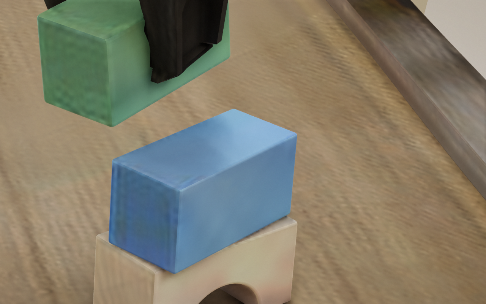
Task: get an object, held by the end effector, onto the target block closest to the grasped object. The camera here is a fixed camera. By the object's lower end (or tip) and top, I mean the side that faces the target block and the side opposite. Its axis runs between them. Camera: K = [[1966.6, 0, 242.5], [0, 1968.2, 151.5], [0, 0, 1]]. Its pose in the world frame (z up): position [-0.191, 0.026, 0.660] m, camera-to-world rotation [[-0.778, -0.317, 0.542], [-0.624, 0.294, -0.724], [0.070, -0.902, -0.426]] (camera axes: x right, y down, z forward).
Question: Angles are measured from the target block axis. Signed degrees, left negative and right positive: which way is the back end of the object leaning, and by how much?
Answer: -5.7°
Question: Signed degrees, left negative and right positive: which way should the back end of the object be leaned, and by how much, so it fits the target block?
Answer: +5.7°
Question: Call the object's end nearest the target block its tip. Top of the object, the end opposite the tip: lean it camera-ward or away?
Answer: Away
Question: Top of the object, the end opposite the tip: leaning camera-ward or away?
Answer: Camera-ward
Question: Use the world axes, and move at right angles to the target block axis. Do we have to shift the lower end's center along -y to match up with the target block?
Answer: Yes
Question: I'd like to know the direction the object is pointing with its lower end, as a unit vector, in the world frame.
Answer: [-0.04, -0.11, -0.99]
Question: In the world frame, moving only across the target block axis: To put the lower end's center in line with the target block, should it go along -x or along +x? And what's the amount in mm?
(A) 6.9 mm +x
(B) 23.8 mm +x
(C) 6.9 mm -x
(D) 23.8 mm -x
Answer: D
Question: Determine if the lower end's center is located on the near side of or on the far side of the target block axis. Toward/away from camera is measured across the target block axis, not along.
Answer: Far side
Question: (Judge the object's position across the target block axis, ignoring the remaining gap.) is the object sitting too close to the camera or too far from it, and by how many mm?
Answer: too far from the camera, 10.4 mm
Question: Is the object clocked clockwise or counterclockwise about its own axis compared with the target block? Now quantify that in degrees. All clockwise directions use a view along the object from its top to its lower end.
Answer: 0.7° counterclockwise
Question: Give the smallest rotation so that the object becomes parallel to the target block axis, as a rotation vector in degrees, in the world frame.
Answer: [6, -2, 0]
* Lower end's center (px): [139, 80]
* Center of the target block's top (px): [206, 146]
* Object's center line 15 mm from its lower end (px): [136, 37]
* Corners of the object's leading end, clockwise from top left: [40, 103], [163, 35], [233, 58], [112, 129]
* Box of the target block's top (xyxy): [109, 105, 300, 190]
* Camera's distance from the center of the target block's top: 60.9 cm
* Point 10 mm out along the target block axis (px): [208, 116]
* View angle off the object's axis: 63.2°
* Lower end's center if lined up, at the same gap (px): [210, 98]
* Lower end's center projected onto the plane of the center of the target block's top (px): [136, 127]
